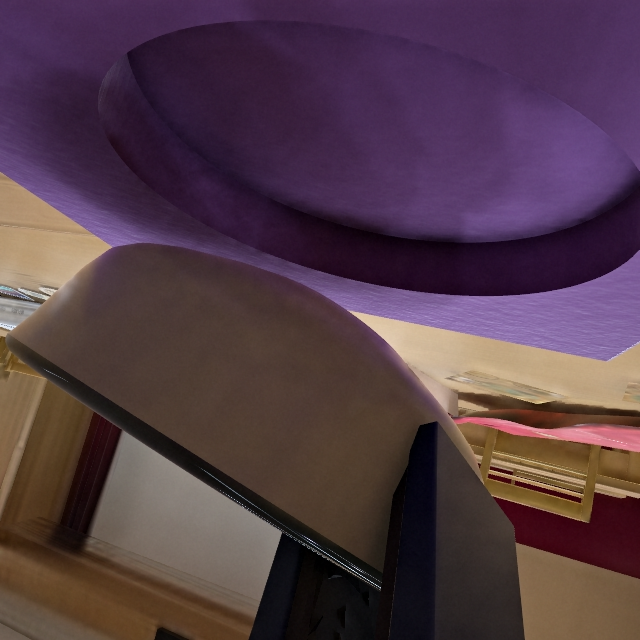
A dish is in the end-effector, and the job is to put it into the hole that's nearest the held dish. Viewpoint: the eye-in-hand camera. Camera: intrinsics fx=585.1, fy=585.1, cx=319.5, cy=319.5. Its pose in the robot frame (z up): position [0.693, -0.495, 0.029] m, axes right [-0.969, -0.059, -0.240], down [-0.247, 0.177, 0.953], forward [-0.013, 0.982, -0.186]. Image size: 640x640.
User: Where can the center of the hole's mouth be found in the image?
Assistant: (361, 210)

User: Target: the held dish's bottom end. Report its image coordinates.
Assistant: (317, 333)

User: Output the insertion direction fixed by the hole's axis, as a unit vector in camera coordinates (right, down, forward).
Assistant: [0.24, -0.95, 0.19]

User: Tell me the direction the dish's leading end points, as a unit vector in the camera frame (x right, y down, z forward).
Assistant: [0.51, -0.81, 0.29]

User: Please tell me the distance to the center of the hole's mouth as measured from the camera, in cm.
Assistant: 9.8 cm

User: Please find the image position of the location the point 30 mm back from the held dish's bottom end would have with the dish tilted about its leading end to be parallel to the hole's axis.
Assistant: (280, 481)

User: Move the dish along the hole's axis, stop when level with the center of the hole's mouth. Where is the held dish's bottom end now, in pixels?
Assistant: (337, 255)

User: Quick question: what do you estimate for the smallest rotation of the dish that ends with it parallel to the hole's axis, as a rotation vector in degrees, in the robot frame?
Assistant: [-6, -18, 0]

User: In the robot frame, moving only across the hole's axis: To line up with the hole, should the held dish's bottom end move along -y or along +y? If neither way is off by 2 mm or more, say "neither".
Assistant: -y

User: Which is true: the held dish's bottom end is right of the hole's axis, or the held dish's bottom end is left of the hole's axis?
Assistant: Left

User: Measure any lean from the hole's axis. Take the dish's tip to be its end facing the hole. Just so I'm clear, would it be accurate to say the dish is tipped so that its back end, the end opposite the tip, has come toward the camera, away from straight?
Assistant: Yes

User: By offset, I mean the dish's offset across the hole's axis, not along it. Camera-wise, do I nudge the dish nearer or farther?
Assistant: nearer

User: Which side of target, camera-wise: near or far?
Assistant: Far.

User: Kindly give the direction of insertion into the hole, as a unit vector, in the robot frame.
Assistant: [0.00, 0.00, -1.00]

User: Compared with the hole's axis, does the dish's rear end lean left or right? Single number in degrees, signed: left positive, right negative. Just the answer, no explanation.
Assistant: 17

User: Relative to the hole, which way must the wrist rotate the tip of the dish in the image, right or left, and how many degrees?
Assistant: Left, 17 degrees

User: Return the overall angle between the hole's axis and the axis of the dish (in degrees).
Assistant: 19°
